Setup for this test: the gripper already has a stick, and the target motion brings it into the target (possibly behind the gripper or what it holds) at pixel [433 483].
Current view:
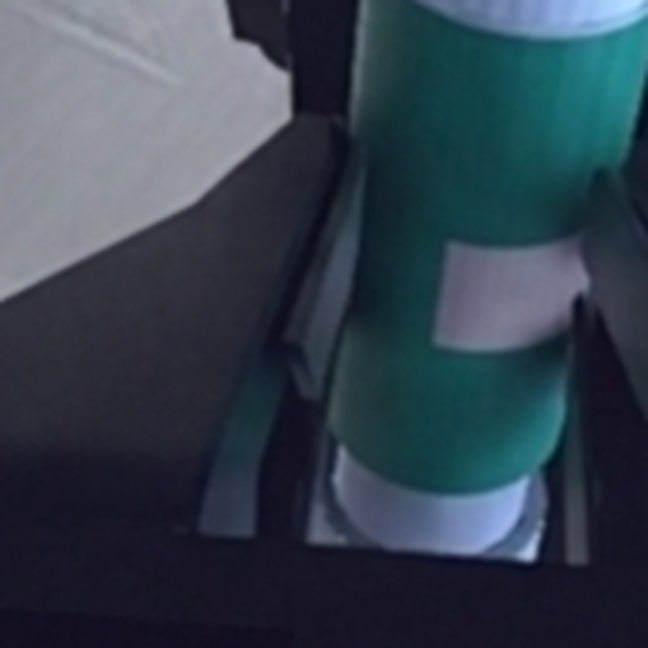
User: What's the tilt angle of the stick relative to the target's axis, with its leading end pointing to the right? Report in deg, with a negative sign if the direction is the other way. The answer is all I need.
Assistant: 0.2
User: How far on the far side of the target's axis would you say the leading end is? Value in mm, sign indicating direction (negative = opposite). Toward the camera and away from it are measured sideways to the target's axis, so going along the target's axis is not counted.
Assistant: -2
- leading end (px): (431, 484)
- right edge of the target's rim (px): (530, 499)
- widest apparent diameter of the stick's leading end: 186 px
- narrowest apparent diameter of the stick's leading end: 141 px
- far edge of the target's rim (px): (445, 411)
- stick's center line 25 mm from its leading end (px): (458, 317)
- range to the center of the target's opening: 18.0 cm
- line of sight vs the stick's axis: 40.4°
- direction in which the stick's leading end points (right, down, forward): [-0.15, 0.71, 0.69]
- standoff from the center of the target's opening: 2 mm
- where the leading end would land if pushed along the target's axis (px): (429, 495)
